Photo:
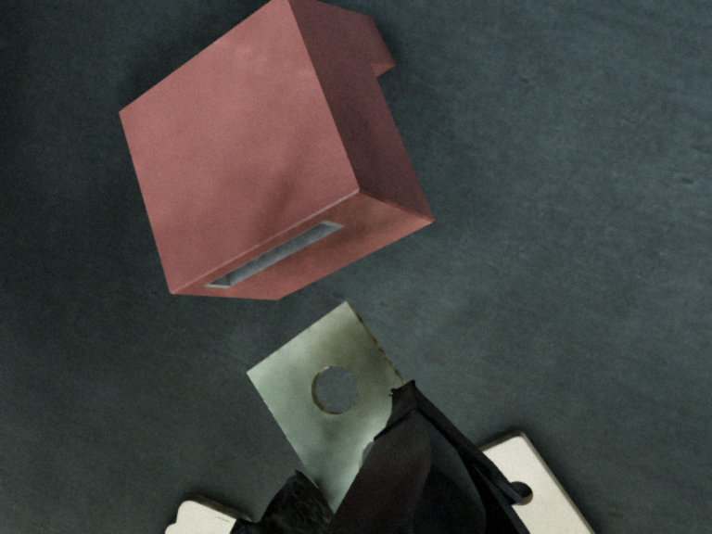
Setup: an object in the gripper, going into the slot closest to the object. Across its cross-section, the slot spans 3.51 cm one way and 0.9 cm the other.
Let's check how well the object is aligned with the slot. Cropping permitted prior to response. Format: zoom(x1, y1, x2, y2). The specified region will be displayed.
zoom(50, 144, 440, 534)
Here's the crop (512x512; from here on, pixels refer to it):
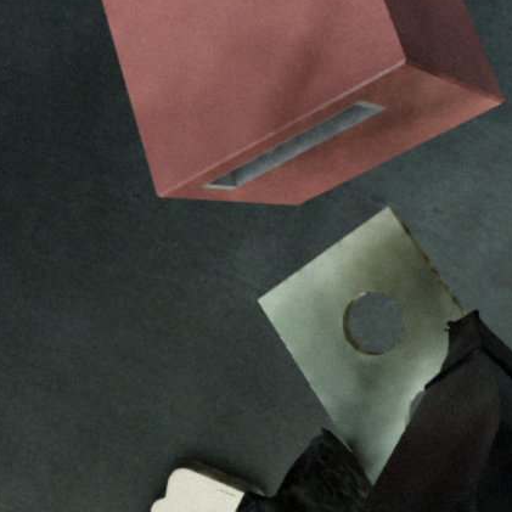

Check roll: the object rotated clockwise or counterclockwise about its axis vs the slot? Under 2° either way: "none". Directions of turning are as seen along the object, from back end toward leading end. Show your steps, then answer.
Across its leading end, its midline runs from [260, 299] to [390, 205]
Matched to the slot, that would run from [269, 297] to [383, 205]
So it's rolled about 14° clockwise
Answer: clockwise

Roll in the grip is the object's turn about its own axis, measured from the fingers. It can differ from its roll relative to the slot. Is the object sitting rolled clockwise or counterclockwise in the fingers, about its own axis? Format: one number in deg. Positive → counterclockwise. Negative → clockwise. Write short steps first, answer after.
Across its leading end, its midline runs from [260, 299] to [390, 205]
Square in the fingers, that would run from [270, 297] to [383, 205]
So it's rolled about 15° clockwise
Answer: -15

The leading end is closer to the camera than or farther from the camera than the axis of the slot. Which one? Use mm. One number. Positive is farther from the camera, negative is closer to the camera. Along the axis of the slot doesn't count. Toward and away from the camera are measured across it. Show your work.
Leading end at [325, 252], slot at [291, 148]
Gap along the axis ≈ 20.5 mm
Pushed straight in, it lands at [291, 152]
Its miss has a component of 3.7 px farther from the camera
Scale that way ≈ 1.6 px/mm
Offset = 3.7 / 1.6 = 2.3 mm
Answer: +2.3
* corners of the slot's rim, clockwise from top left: [207, 184], [355, 104], [379, 111], [236, 186]
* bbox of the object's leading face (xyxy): [256, 204, 392, 299]
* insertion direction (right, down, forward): [-0.33, -0.91, 0.25]
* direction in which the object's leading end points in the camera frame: [-0.56, -0.80, 0.22]
